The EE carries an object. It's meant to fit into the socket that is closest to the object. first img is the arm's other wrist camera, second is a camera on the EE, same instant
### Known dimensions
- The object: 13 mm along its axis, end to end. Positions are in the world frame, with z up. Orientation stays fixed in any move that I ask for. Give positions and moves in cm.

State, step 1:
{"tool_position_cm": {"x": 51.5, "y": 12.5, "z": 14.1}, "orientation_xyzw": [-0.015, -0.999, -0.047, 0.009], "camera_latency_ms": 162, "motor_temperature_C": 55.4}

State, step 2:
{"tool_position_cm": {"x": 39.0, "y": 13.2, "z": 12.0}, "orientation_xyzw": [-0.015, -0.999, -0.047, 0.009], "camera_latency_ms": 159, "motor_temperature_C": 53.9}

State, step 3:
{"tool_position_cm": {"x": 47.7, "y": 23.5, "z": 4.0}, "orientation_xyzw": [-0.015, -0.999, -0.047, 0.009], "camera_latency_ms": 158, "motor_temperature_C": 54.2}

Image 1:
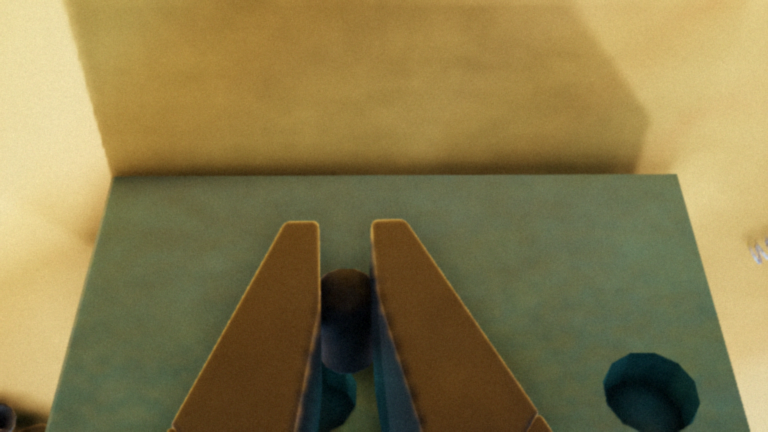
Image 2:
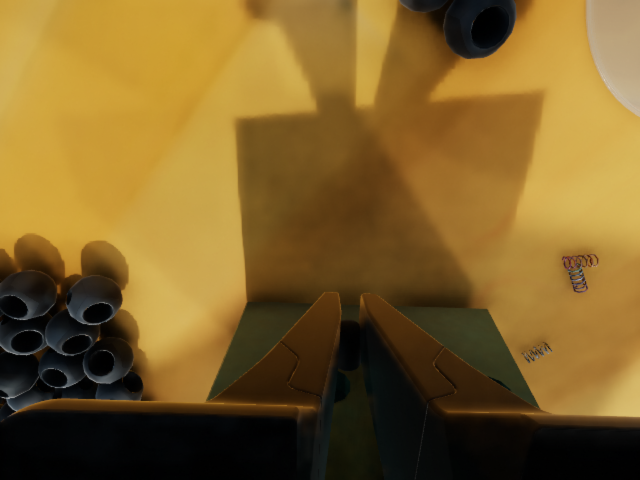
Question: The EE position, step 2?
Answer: {"x": 39.0, "y": 13.2, "z": 12.0}
